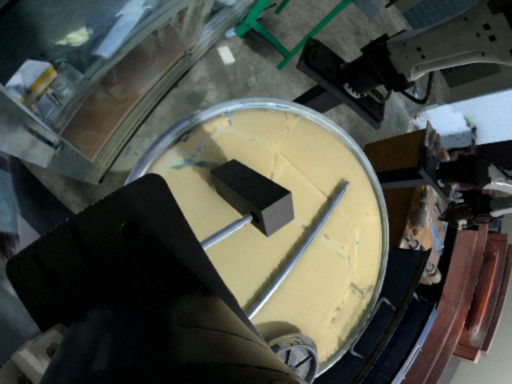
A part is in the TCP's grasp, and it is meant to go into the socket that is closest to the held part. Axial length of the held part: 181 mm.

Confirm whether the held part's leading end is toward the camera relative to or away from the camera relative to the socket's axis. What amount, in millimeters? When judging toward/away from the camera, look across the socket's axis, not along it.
Hard to tell from this view: somewhere between 10 mm toward and 0 mm. I'd look again from closer, or from another side.
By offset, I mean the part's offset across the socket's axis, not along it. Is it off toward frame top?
Yes
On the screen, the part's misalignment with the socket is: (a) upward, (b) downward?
(a) upward
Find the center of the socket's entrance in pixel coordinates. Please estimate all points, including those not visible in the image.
(254, 217)
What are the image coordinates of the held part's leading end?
(250, 216)
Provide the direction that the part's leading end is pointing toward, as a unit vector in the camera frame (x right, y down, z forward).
[0.79, -0.47, 0.39]
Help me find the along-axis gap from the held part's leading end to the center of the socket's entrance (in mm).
3 mm
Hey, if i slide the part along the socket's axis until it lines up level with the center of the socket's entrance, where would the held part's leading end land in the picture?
(253, 214)
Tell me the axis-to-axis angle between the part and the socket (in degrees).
0°
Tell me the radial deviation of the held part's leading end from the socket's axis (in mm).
3 mm
